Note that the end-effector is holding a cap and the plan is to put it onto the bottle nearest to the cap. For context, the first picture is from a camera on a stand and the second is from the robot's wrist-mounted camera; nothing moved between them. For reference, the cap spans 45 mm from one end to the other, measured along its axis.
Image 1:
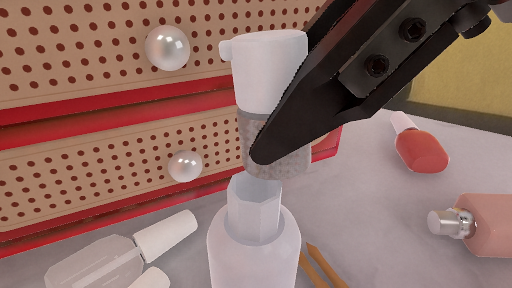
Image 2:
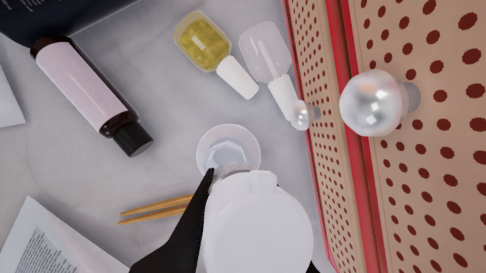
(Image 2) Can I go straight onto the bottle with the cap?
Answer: Not yet. Swing the cap's tail end 8° to the left and 6° away from the viewer, pivoting on its leading end. Move the cap 6.7 mm to the left and 8.1 mm toward the viewer. Then push it straight on.
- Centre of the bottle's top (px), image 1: (255, 185)
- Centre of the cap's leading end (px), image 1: (276, 162)
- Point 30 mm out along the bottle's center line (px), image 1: (256, 111)
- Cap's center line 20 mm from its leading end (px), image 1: (273, 111)
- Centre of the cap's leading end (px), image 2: (234, 190)
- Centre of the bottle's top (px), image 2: (224, 166)
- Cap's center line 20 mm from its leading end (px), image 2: (242, 206)
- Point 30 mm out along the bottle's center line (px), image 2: (215, 187)
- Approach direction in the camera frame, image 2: [-0.01, -0.06, 1.00]
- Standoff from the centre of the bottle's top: 5.2 mm
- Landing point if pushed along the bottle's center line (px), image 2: (234, 186)
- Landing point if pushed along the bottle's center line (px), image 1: (276, 173)
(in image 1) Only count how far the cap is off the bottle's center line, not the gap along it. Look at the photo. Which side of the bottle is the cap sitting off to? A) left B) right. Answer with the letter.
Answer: B
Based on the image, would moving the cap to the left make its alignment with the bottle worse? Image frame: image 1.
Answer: No
